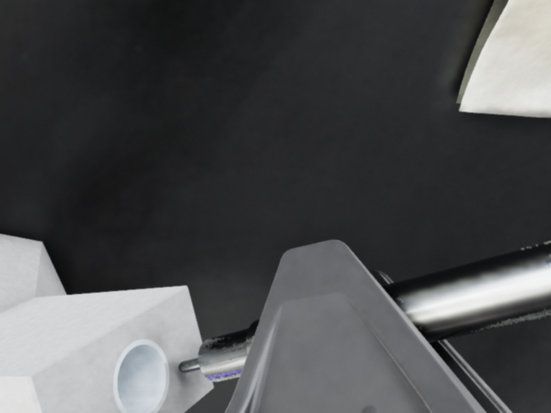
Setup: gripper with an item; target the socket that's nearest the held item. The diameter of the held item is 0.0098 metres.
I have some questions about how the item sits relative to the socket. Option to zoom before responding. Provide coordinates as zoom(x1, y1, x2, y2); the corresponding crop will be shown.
zoom(60, 193, 280, 413)
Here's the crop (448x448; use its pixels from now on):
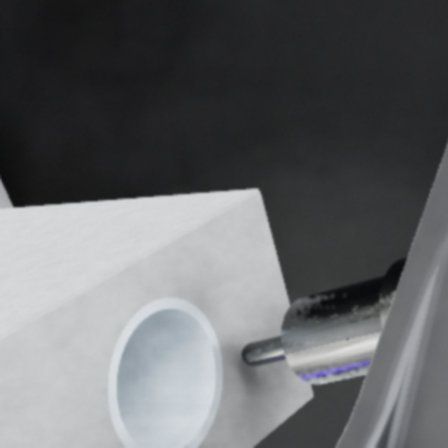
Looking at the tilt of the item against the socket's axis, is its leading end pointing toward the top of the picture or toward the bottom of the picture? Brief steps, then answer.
Leading end at (245, 356)
10 mm back along its center line: (319, 338)
If it were straight, that would be at (329, 356)
The difference has a component of 17.9 px toward the top of the picture
At about 11.29 px/mm, that's 17.9 / 11.29 = 1.6 mm
Its back end leans asin(1.6 / 10) = 9° that way, so its leading end points toward the bottom of the picture
Answer: Down
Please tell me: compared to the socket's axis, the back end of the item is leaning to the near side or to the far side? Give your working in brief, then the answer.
Leading end at (245, 356)
10 mm back along its center line: (319, 338)
If it were straight, that would be at (329, 356)
The difference has a component of 9.1 px to the near side
At about 6.65 px/mm, that's 9.1 / 6.65 = 1.4 mm
Its back end leans asin(1.4 / 10) = 8° that way, so its leading end points to the far side
Answer: Near side
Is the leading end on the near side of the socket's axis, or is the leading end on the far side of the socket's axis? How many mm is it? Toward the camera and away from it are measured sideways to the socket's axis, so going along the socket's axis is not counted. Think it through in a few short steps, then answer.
Leading end at (245, 356), socket at (168, 380)
Gap along the axis ≈ 0.8 mm
Pushed straight in, it lands at (238, 356)
Its miss has a component of 69.0 px to the far side
Scale that way ≈ 7.35 px/mm
Offset = 69.0 / 7.35 = 9.4 mm
Answer: Far side, 9.4 mm
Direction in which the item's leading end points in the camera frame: [-0.76, 0.31, 0.58]
